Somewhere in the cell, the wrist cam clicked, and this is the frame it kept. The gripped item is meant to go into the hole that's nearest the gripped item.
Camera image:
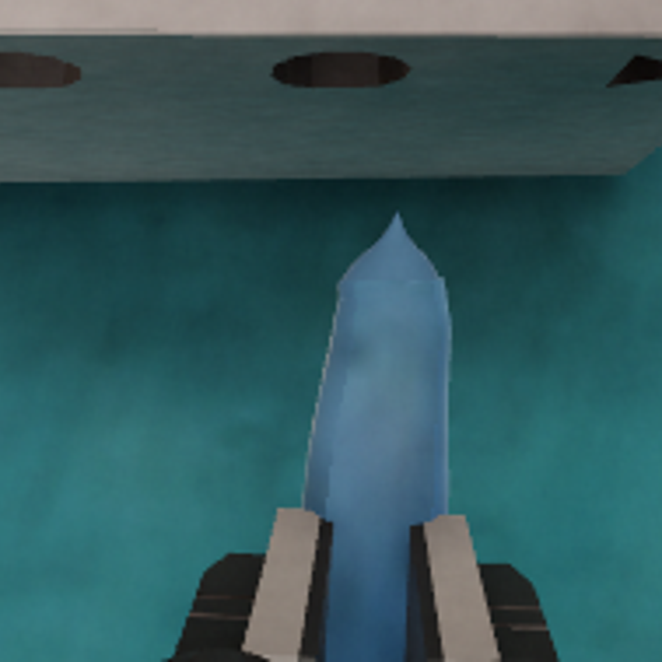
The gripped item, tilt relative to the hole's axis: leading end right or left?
Right

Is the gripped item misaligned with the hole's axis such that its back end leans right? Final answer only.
No

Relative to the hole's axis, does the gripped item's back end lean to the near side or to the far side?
Far side

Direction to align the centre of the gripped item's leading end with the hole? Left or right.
Left

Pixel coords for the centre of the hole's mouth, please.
[341, 72]

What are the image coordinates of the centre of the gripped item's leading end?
[397, 210]

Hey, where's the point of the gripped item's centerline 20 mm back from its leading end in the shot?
[384, 381]

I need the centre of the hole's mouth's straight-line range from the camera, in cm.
16.4 cm

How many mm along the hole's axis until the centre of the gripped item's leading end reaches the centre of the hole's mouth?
18.3 mm

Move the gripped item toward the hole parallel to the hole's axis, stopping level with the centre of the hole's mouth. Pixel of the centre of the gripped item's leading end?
[394, 71]
